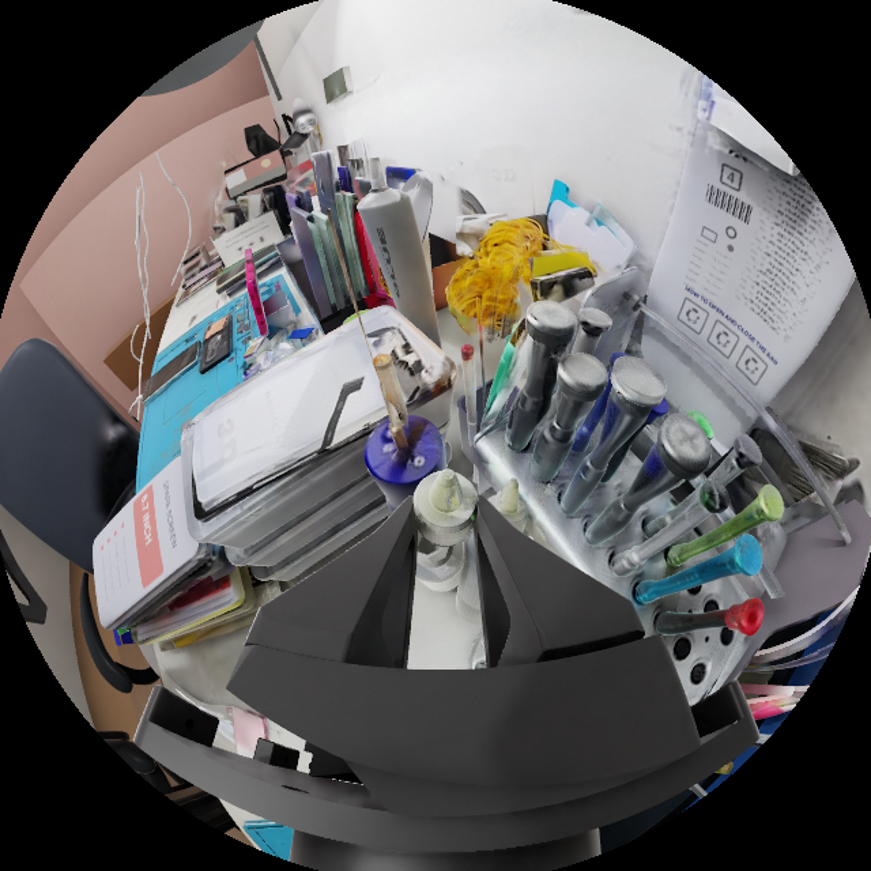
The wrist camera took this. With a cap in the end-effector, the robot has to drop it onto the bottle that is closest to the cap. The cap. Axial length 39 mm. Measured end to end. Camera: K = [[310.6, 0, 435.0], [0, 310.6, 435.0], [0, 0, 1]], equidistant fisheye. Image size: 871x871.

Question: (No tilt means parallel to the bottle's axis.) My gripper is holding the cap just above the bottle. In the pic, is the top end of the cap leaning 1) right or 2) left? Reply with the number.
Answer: 1
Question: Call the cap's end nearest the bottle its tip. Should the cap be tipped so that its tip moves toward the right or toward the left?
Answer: Its tip should move toward the right.
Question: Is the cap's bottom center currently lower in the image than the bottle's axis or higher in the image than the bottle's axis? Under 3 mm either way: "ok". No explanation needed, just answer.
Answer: ok
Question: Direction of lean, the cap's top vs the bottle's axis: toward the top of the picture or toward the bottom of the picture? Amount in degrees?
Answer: 3 degrees up
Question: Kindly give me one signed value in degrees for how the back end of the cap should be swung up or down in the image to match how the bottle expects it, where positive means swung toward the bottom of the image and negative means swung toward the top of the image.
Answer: +3°
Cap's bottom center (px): (444, 519)
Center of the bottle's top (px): (426, 539)
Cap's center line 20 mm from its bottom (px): (444, 499)
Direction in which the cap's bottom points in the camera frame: [0.02, 0.58, 0.81]
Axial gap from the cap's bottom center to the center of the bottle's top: 25 mm
